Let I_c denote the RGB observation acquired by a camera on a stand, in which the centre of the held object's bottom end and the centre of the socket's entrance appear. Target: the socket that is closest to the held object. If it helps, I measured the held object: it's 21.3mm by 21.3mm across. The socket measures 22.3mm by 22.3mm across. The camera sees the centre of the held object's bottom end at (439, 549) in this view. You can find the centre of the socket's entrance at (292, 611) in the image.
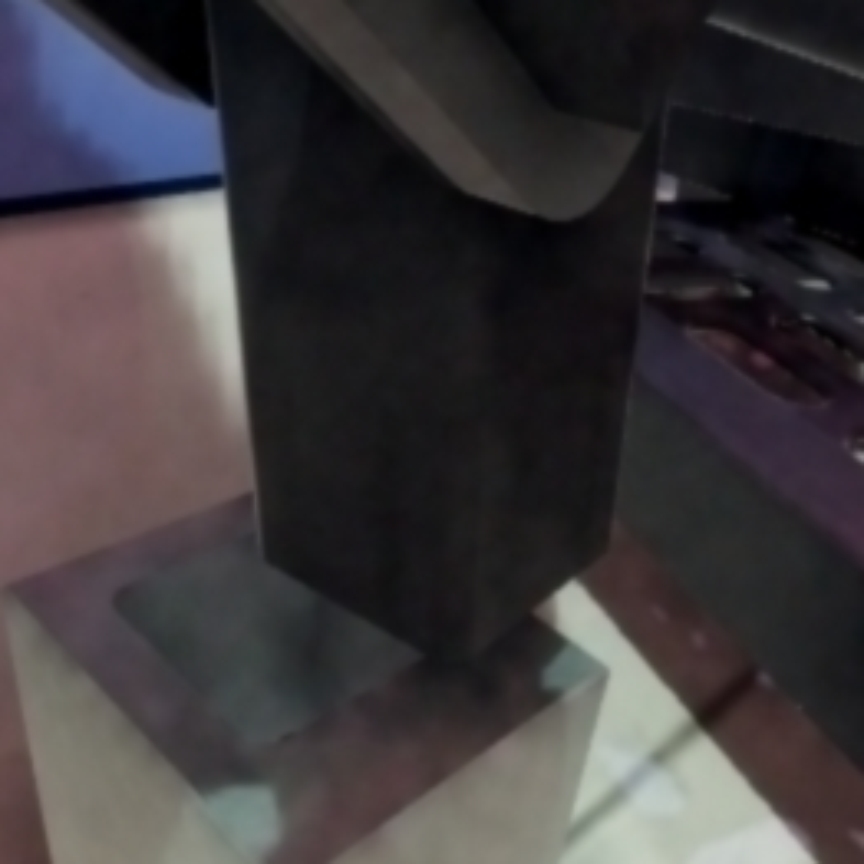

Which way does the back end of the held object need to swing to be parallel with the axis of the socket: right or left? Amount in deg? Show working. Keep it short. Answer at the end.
Lower end at (439, 549)
20 mm back along its center line: (444, 316)
If it were straight, that would be at (468, 322)
The difference has a component of 23.4 px left
At about 14.3 px/mm, that's 23.4 / 14.3 = 1.6 mm
Its back end leans asin(1.6 / 20) = 5° that way, so its lower end points right
=> 5 degrees right

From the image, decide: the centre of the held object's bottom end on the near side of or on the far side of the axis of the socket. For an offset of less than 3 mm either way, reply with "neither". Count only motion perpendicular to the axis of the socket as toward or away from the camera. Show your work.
Lower end at (439, 549), socket at (292, 611)
Gap along the axis ≈ 8.9 mm
Pushed straight in, it lands at (429, 631)
Its miss has a component of 13.4 px to the near side
Scale that way ≈ 7.79 px/mm
Offset = 13.4 / 7.79 = 1.7 mm
=> neither

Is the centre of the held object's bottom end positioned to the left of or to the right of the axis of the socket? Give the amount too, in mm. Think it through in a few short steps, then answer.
Lower end at (439, 549), socket at (292, 611)
Gap along the axis ≈ 8.9 mm
Pushed straight in, it lands at (429, 631)
Its miss has a component of 137.9 px right
Scale that way ≈ 11.82 px/mm
Offset = 137.9 / 11.82 = 11.7 mm
=> 11.7 mm right

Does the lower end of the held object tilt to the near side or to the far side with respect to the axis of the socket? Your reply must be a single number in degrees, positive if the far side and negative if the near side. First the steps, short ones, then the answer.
If it were straight, the held object would be seen about 53° from end-on
It's seen about 55° from end-on
Its back end leans 55 - 53 = 2° to the far side, so its lower end points to the near side
=> -2

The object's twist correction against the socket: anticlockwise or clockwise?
The twist correction is clockwise.
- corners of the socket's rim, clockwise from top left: (100, 595), (316, 506), (476, 626), (260, 753)
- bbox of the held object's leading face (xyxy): [247, 457, 620, 675]
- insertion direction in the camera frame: [-0.15, 0.81, 0.56]
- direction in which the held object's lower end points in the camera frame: [-0.07, 0.84, 0.53]
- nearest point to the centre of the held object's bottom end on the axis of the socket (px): (294, 527)
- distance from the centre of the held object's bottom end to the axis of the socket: 11.8 mm
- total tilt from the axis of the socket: 5 degrees
